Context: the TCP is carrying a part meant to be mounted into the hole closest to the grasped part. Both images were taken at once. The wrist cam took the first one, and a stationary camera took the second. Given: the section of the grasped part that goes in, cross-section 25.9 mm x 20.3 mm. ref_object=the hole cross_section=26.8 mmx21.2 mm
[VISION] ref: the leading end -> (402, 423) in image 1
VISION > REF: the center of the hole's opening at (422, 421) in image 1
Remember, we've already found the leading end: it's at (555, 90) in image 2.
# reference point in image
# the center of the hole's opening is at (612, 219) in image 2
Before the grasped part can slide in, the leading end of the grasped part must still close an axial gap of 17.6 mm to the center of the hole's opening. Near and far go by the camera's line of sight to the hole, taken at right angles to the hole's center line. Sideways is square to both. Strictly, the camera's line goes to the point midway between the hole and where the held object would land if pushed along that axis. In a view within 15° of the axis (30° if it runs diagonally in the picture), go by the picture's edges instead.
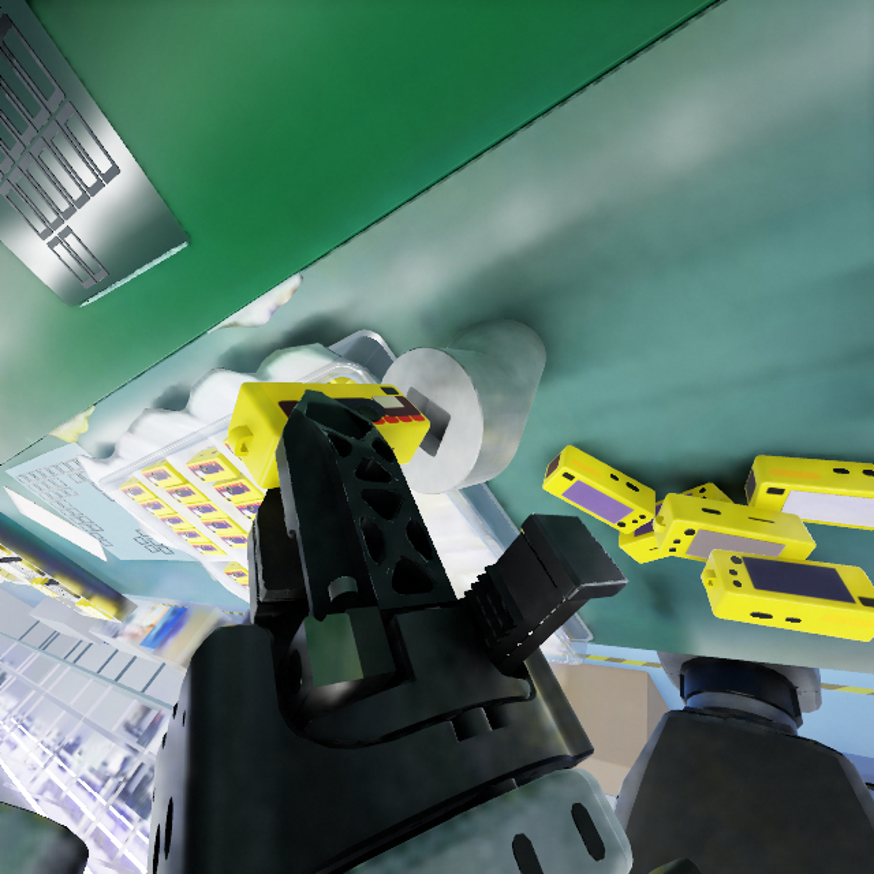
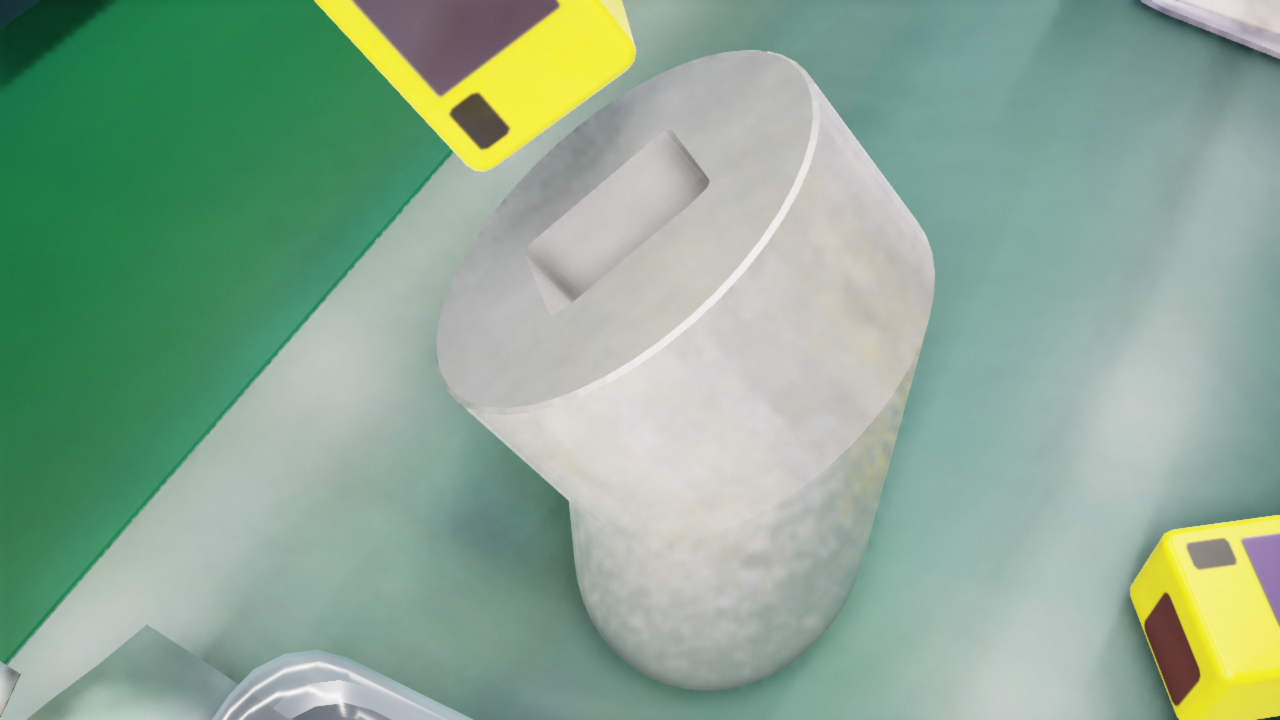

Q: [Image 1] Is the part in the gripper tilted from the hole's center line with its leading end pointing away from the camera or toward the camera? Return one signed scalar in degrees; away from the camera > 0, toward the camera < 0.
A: 1
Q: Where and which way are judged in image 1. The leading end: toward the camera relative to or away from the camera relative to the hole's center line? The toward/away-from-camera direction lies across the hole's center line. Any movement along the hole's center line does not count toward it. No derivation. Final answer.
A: Toward
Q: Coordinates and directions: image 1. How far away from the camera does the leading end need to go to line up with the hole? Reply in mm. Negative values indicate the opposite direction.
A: 7
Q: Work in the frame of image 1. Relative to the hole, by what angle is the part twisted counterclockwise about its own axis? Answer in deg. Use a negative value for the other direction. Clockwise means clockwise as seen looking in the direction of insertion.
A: -9
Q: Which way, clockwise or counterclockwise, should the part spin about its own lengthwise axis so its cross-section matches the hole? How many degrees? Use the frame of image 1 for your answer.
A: Counterclockwise, 9°
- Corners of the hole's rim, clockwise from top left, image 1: (410, 385), (452, 415), (434, 459), (395, 427)
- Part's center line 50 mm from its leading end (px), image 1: (283, 432)
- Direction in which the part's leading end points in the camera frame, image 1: [0.65, -0.08, 0.76]
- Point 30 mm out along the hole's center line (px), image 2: (463, 56)
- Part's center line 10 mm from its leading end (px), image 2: (506, 31)
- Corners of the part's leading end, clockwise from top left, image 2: (477, 114), (626, 3), (644, 62), (480, 182)
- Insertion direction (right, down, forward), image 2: [0.59, 0.61, 0.53]
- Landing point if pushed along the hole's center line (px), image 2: (637, 182)
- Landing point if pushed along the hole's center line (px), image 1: (433, 420)
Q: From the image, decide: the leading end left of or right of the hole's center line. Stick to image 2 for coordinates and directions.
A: Right
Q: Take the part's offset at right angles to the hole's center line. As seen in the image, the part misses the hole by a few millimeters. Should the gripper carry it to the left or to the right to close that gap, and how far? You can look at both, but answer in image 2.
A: To the left, 6 mm
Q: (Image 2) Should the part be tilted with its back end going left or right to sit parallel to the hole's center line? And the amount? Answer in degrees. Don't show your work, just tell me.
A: Left, 1°
